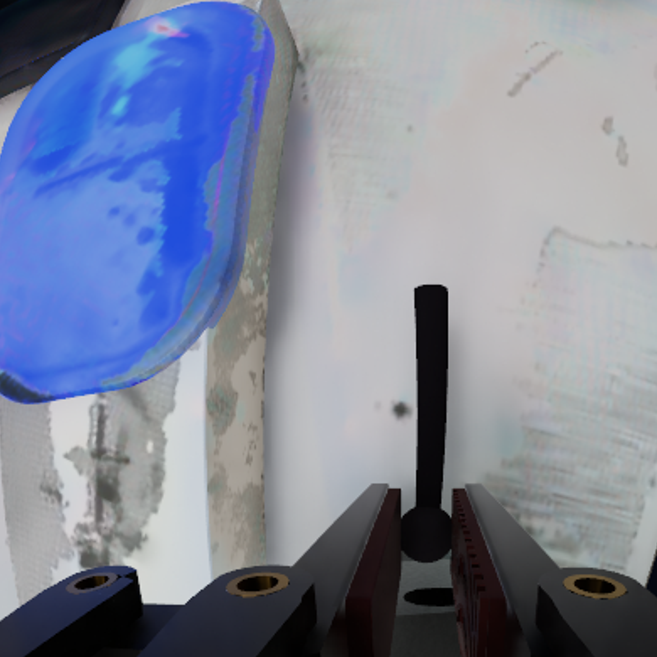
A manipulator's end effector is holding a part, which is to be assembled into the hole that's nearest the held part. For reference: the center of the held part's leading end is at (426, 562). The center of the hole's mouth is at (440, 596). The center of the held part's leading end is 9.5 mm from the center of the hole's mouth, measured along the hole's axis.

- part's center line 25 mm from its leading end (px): (426, 461)
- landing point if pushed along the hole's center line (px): (426, 599)
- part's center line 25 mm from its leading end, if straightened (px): (424, 461)
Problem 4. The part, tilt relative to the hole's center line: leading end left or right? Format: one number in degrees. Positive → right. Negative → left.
-1
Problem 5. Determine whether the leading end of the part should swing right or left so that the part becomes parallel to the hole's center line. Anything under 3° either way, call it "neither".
neither
